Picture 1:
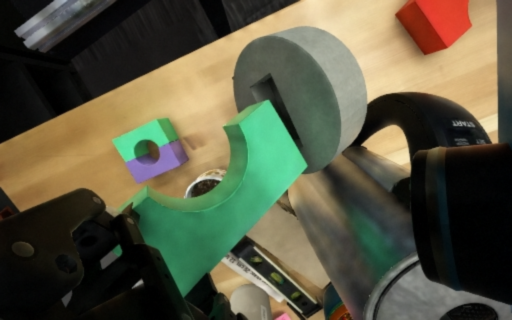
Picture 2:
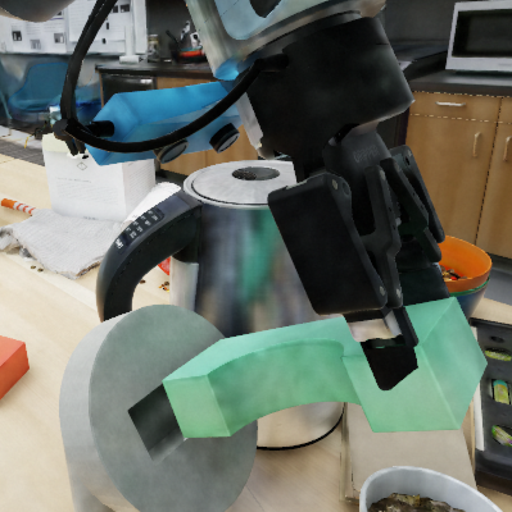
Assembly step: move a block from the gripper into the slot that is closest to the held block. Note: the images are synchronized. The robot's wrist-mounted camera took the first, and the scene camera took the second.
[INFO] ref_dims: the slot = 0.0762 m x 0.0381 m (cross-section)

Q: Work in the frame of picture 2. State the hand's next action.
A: Swing the block's rear end 11 degrees toward the viewer, pivoting on its leading end. Twist it 5 degrees anticlockwise, as seen from its rear end. Shift the block 11.9 mm toward the bottom of the picture and 13.7 mm toward the viewer. Then slide it straight in.
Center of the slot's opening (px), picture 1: (275, 116)
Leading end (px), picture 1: (278, 135)
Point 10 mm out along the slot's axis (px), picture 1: (268, 120)
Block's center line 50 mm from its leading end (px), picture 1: (242, 168)
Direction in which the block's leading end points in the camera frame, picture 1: [0.69, -0.64, 0.34]
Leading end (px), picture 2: (202, 385)
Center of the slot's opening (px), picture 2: (179, 406)
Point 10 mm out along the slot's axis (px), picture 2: (188, 405)
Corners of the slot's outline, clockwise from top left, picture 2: (126, 410), (200, 354), (227, 403), (155, 466)
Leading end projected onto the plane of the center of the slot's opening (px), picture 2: (191, 386)
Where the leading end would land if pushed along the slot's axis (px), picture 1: (285, 130)
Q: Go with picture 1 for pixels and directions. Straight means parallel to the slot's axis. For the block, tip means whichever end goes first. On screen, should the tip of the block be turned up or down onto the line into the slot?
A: down
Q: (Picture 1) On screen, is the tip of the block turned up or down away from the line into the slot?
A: up
